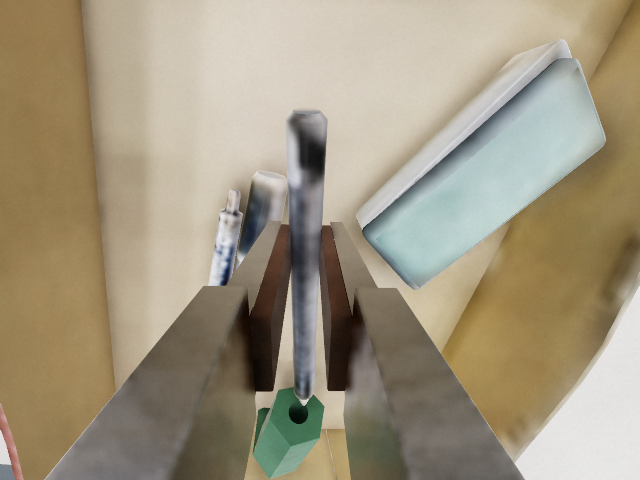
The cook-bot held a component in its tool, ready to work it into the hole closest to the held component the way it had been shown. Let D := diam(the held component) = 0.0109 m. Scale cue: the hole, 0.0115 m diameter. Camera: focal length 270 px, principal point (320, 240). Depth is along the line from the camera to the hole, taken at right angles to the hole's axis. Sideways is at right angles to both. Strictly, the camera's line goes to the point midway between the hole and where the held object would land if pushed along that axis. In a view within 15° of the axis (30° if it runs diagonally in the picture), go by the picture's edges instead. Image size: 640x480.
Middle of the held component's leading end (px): (303, 405)
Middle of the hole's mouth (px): (298, 412)
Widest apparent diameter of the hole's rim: 23 px
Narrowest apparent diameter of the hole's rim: 19 px
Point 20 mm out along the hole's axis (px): (308, 395)
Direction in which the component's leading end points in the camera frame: [-0.04, 0.79, 0.61]
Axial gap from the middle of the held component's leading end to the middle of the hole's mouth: 1 mm
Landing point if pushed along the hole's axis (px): (303, 405)
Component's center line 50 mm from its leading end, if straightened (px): (332, 357)

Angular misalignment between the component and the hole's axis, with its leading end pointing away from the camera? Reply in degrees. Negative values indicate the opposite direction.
+11.0

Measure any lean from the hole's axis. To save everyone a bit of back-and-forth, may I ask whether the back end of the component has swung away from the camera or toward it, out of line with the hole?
Toward

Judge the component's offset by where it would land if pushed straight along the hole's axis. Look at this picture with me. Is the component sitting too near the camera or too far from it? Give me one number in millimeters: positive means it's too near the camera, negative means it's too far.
-5 mm

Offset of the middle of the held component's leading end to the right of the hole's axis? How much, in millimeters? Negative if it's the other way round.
0

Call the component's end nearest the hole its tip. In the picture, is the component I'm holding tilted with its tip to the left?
No

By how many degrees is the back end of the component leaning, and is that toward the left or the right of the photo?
11.6°, toward the left.
